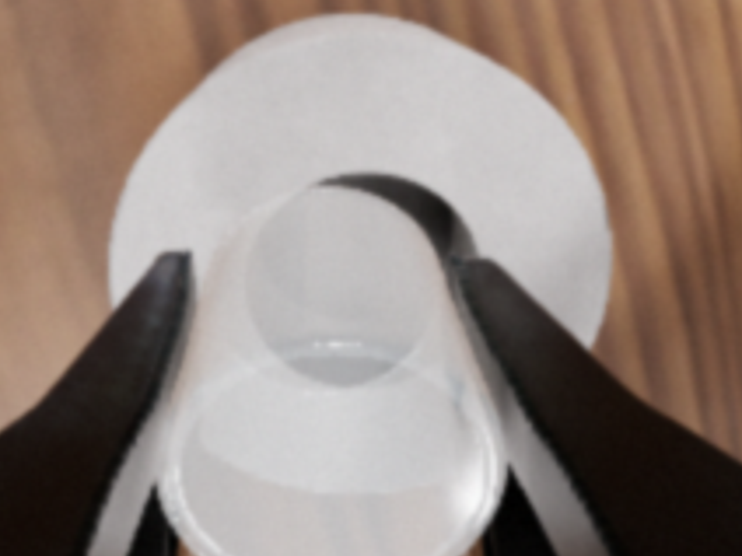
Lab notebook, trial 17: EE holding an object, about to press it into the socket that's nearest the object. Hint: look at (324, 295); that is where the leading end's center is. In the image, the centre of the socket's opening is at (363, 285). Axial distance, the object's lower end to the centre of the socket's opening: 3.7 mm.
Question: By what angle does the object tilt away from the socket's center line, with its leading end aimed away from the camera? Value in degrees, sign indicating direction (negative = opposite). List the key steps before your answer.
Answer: Leading end at (324, 295)
30 mm back along its center line: (329, 418)
If it were straight, that would be at (327, 404)
The difference has a component of 14.4 px away from the camera
At about 8.86 px/mm, that's 14.4 / 8.86 = 1.6 mm
Its back end leans asin(1.6 / 30) = 3° that way, so its leading end points toward the camera
Answer: -3

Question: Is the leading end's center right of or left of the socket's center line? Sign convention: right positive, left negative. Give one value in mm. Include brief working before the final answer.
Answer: Leading end at (324, 295), socket at (363, 285)
Gap along the axis ≈ 3.7 mm
Pushed straight in, it lands at (324, 285)
Its miss has a component of 39.7 px left
Scale that way ≈ 7.76 px/mm
Offset = 39.7 / 7.76 = 5.1 mm
Answer: -5.1
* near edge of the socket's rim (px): (353, 173)
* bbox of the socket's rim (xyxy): [245, 173, 481, 388]
